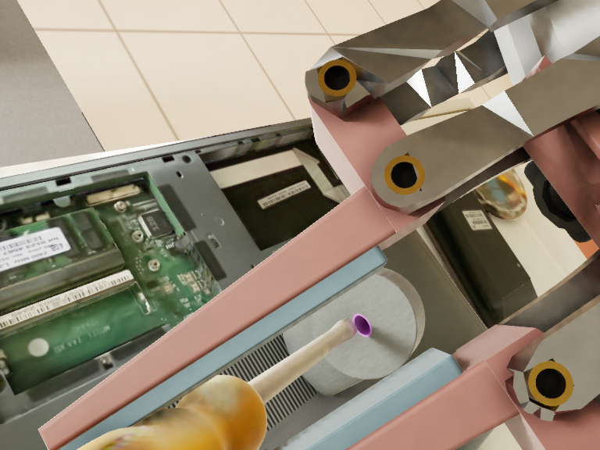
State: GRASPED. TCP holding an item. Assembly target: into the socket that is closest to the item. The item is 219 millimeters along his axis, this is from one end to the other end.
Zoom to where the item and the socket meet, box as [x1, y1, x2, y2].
[320, 270, 420, 370]
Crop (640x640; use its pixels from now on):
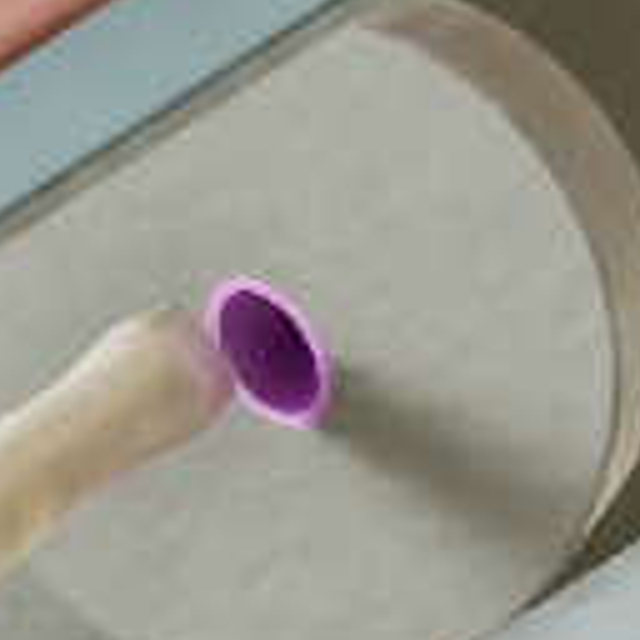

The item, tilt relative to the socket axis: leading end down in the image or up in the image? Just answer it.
down

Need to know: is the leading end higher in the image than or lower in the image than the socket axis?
higher

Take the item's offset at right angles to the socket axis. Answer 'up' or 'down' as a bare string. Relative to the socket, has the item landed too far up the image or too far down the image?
up

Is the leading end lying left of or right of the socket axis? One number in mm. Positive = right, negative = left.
-3

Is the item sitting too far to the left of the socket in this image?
Yes

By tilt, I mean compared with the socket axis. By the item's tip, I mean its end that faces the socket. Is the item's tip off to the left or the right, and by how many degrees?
The left, 4°

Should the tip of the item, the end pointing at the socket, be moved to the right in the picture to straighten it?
Yes

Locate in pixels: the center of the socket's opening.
(267, 352)

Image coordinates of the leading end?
(207, 346)

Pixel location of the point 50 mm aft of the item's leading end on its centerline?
(24, 488)

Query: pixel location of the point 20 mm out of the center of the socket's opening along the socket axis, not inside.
(188, 409)

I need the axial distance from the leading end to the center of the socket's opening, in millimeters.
4 mm

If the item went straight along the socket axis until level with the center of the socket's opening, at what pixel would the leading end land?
(222, 336)

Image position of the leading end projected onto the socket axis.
(253, 362)

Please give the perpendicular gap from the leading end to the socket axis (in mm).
3 mm
